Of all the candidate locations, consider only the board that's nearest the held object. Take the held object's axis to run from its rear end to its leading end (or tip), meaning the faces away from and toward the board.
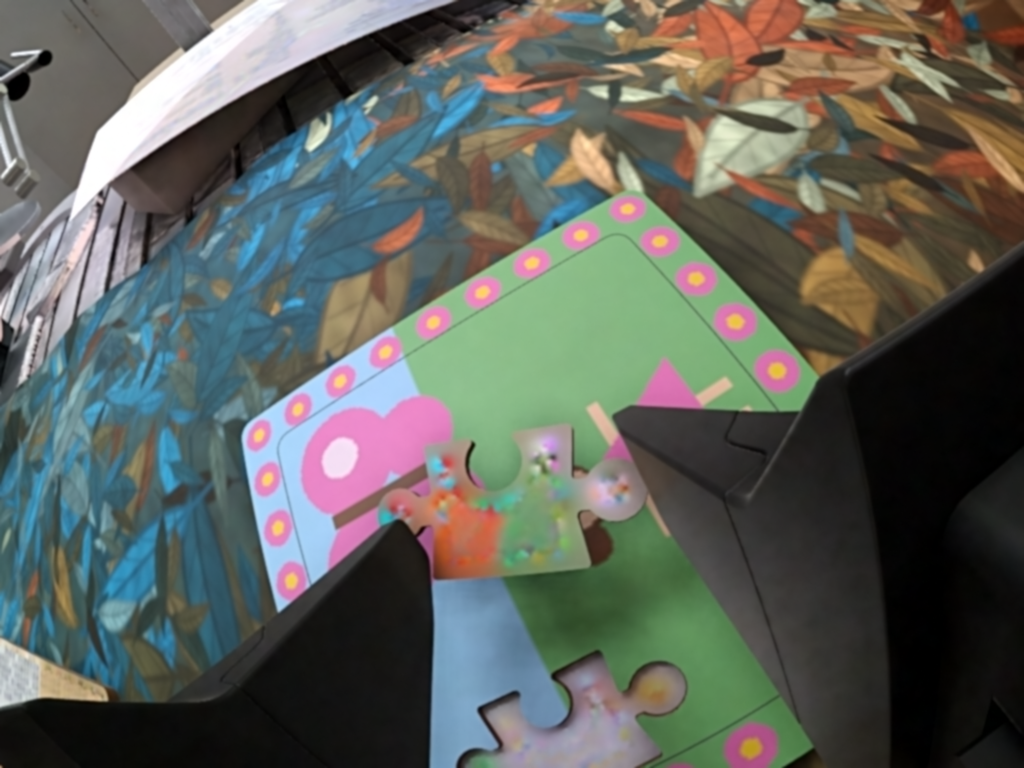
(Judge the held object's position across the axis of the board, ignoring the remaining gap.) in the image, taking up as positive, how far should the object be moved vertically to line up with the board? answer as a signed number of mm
+1 mm
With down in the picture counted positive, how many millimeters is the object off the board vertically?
1 mm
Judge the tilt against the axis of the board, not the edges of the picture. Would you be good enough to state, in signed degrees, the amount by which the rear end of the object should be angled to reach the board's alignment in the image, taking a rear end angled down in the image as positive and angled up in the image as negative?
-9°
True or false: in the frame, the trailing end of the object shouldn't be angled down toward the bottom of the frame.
True
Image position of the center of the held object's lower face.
[506, 505]
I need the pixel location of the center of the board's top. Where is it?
[534, 522]
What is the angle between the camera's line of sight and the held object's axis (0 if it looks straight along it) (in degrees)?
18°
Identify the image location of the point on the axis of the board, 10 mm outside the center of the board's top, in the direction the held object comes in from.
[521, 512]
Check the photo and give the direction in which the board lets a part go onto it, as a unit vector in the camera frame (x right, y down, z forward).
[0.30, 0.45, 0.84]
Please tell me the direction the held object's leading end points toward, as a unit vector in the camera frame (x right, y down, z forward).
[0.28, 0.30, 0.91]
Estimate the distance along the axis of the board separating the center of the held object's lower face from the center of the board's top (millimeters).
20 mm
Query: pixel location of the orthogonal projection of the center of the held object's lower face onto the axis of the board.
[505, 500]
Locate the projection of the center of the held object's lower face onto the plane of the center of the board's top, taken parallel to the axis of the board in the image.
[534, 526]
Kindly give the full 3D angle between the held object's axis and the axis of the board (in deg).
10°
